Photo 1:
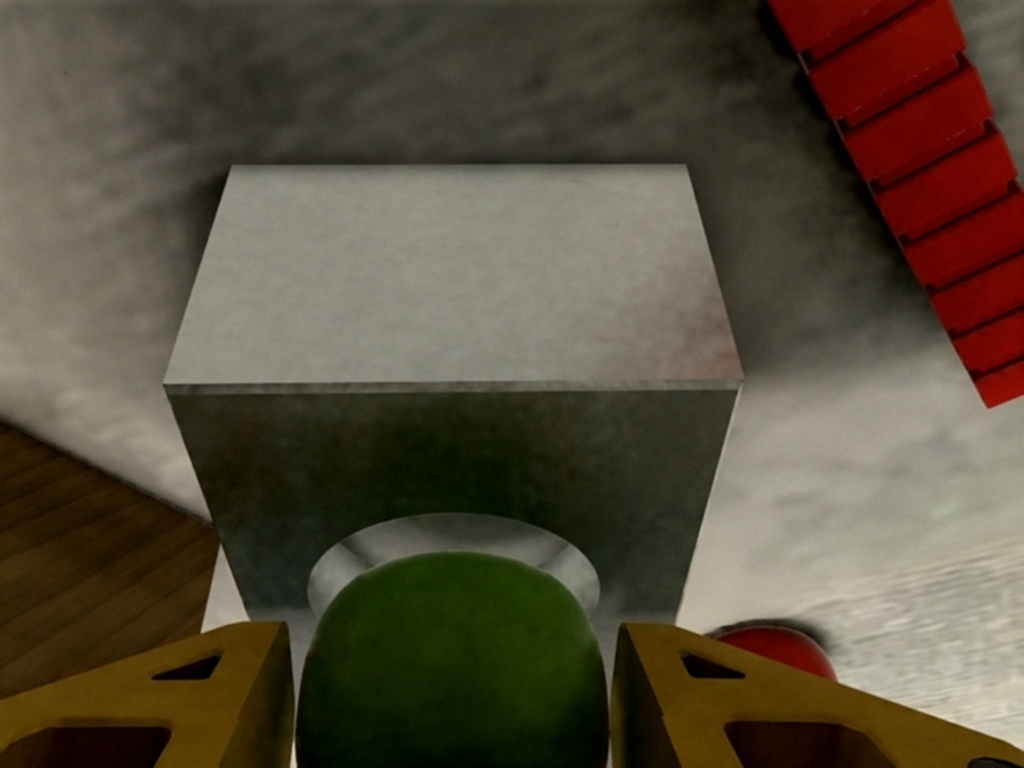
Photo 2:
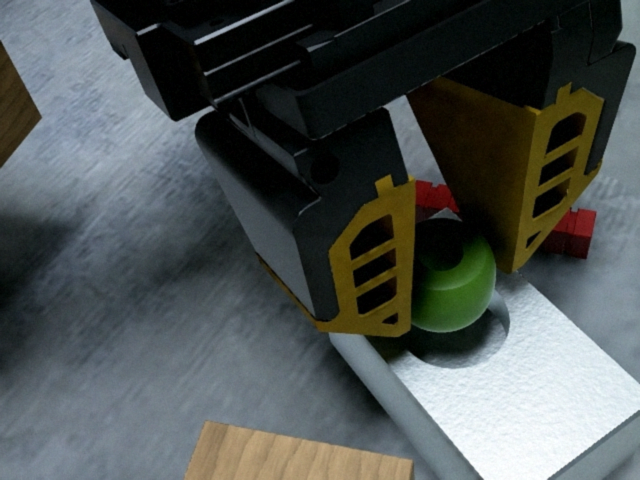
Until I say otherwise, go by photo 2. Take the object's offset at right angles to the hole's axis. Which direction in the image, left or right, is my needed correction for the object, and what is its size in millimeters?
Right, 3 mm
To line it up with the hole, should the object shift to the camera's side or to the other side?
the camera's side
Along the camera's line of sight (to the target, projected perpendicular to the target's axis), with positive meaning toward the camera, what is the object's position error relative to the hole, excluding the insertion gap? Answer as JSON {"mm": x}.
{"mm": -4}
